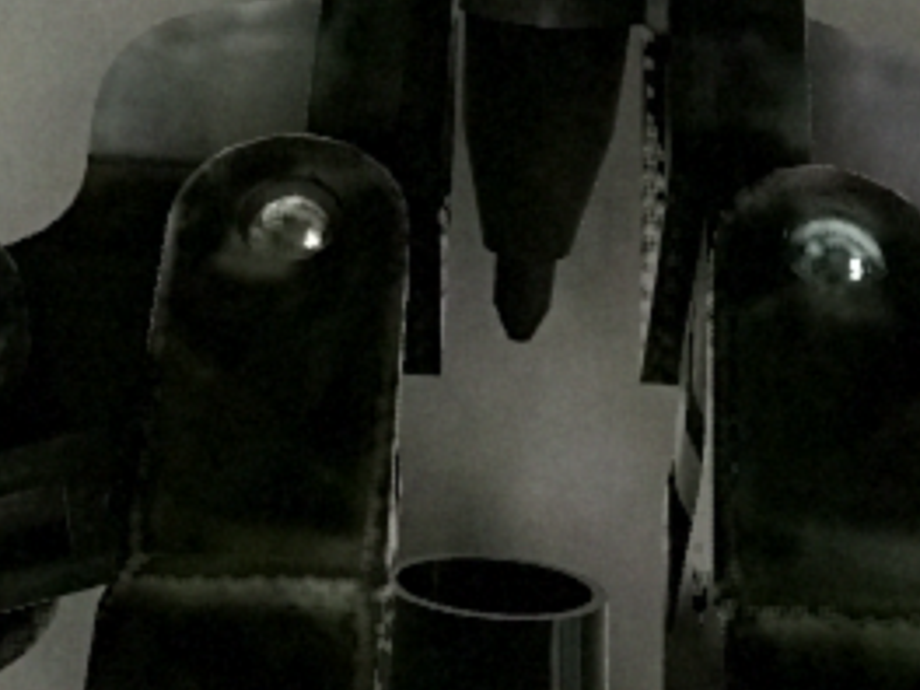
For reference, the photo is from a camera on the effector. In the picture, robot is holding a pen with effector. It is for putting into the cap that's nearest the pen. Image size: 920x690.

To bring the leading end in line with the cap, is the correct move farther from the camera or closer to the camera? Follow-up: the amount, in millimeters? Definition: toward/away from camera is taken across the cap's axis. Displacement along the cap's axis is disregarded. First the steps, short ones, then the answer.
Leading end at (518, 341), cap at (494, 586)
Gap along the axis ≈ 17.5 mm
Pushed straight in, it lands at (497, 598)
Its miss has a component of 11.7 px closer to the camera
Scale that way ≈ 4.05 px/mm
Offset = 11.7 / 4.05 = 2.9 mm
=> Farther, 2.9 mm
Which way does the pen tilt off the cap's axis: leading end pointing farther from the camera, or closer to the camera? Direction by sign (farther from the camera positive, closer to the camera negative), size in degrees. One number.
11
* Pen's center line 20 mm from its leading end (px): (544, 55)
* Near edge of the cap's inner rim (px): (491, 614)
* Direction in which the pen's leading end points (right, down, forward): [-0.08, 0.97, 0.23]
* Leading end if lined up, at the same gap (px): (515, 334)
